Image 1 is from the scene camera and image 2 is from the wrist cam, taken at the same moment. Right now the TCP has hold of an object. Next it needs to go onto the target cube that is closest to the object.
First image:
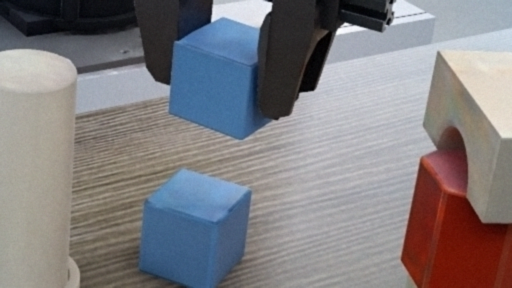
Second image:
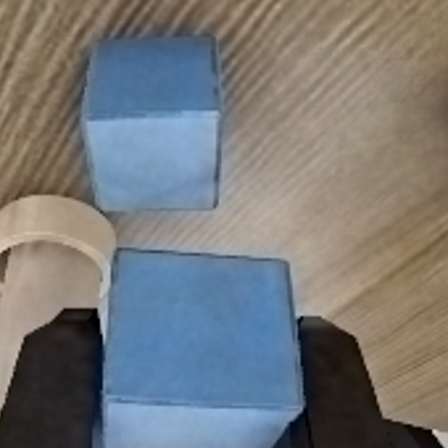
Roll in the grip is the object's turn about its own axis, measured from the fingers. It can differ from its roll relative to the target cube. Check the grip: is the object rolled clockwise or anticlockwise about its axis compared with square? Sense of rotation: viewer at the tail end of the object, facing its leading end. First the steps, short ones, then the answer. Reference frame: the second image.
Across its leading end, its midline runs from (109, 294) to (268, 304)
Square in the fingers, that would run from (109, 299) to (270, 300)
So it's rolled about 7° clockwise
=> clockwise

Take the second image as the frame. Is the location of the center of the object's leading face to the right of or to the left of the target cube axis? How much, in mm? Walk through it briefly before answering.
Leading end at (190, 299), target cube at (154, 167)
Gap along the axis ≈ 34.2 mm
Pushed straight on, it lands at (189, 165)
Its miss has a component of 34.2 px to the right
Scale that way ≈ 4.65 px/mm
Offset = 34.2 / 4.65 = 7.4 mm
=> right, 7.4 mm

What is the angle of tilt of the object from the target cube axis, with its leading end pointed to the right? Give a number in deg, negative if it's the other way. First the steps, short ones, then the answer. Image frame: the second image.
Leading end at (190, 299)
20 mm back along its center line: (191, 401)
If it were straight, that would be at (190, 400)
The difference has a component of 0.5 px to the right
At about 5.99 px/mm, that's 0.5 / 5.99 = 0.1 mm
Its tail end leans asin(0.1 / 20) = 0° that way
=> 0

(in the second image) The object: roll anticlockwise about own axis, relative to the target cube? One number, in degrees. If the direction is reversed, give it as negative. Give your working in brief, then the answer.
Across its leading end, its midline runs from (109, 294) to (268, 304)
Matched to the target cube, that would run from (109, 300) to (270, 298)
So it's rolled about 8° clockwise
=> -8

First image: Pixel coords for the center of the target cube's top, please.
(199, 194)

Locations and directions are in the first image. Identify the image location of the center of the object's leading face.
(227, 113)

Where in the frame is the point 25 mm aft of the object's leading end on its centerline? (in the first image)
(235, 45)

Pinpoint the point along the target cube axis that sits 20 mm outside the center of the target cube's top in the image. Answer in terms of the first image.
(204, 144)

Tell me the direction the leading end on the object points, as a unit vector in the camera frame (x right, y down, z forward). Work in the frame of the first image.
[-0.11, 0.88, 0.47]

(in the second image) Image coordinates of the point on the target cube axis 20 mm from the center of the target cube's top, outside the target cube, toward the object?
(152, 239)

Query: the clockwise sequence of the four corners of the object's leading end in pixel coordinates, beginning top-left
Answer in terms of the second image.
(112, 244), (290, 258), (250, 342), (107, 333)

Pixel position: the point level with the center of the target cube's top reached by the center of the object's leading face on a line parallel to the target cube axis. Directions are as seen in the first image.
(218, 200)

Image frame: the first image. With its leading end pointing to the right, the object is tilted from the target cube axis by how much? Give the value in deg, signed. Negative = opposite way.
0

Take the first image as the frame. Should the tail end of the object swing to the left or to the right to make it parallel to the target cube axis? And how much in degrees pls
0°
